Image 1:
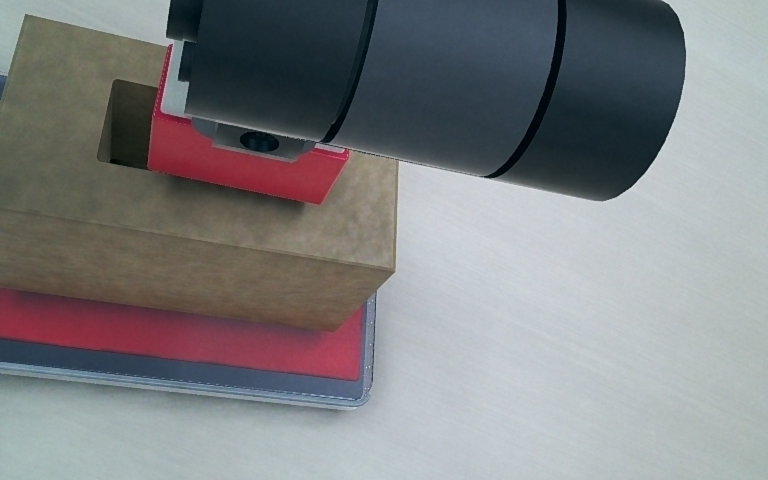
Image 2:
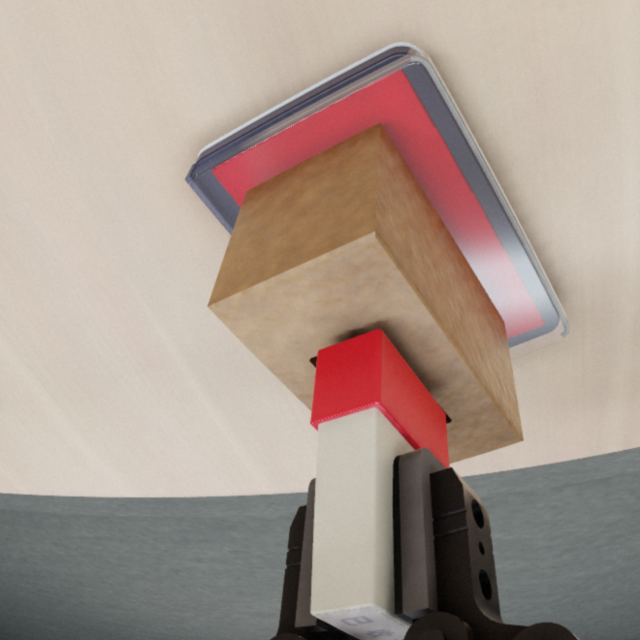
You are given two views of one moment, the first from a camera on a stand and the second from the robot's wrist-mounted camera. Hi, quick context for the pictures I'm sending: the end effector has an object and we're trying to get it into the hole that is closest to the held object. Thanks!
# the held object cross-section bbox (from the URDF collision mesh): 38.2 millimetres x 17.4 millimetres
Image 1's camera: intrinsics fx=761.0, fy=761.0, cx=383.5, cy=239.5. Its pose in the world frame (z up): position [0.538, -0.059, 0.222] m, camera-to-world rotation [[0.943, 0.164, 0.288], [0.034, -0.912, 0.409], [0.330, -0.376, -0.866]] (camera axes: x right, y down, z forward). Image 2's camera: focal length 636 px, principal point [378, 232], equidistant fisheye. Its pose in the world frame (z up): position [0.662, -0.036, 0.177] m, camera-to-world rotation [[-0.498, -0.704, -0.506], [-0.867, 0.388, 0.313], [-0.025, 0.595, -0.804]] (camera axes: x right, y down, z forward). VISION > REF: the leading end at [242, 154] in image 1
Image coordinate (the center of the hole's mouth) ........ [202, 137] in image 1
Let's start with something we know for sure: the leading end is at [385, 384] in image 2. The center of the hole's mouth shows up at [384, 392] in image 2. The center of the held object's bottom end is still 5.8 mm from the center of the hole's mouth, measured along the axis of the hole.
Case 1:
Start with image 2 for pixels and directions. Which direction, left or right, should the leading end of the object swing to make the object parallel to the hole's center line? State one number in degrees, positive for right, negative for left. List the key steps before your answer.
Leading end at [385, 384]
50 mm back along its center line: [384, 567]
If it were straight, that would be at [380, 566]
The difference has a component of 3.2 px right
At about 4.89 px/mm, that's 3.2 / 4.89 = 0.7 mm
Its back end leans asin(0.7 / 50) = 1° that way, so its leading end points left
So: +1

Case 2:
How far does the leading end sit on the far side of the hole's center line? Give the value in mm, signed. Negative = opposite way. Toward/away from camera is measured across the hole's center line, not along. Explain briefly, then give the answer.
Image 2: leading end at [385, 384], hole at [384, 392]
Image 1: leading end at [242, 154], hole at [202, 137]
Let g be the gap along the axis, d the offset away from image 2's camera, and s the offset to the right in image 2
s ≈ 0.2 mm
In image 2 it looks -2.1 mm out along the axis: 0.78 g + 0.63 d = -2.1
In image 1 it looks 9.3 mm across the axis (right is positive): -0.9 d - 0.44 s = 9.3
Solving: g = 5.7 mm, d = -10.4 mm
So: -10.4

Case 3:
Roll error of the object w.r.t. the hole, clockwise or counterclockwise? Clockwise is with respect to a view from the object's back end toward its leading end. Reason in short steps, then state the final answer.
Across its leading end, its midline runs from [355, 394] to [416, 374]
Matched to the hole, that would run from [355, 395] to [415, 373]
So it's rolled about 2° clockwise
So: Clockwise

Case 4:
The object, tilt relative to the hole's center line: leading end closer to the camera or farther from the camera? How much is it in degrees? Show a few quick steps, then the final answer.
Leading end at [385, 384]
50 mm back along its center line: [384, 567]
If it were straight, that would be at [380, 566]
The difference has a component of 0.7 px farther from the camera
At about 1.85 px/mm, that's 0.7 / 1.85 = 0.4 mm
Its back end leans asin(0.4 / 50) = 0° that way
So: 0°

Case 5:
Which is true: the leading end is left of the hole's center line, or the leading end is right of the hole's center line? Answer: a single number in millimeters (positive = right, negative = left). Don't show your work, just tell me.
+0.2
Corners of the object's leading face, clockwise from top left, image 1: [161, 101], [329, 139], [321, 206], [146, 169]
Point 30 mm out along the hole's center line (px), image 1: [220, 61]
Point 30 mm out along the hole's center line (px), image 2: [381, 487]
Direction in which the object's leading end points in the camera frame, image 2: [0.01, -0.60, 0.80]
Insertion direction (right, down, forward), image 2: [0.02, -0.59, 0.80]
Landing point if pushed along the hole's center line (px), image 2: [385, 367]
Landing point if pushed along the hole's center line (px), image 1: [238, 166]
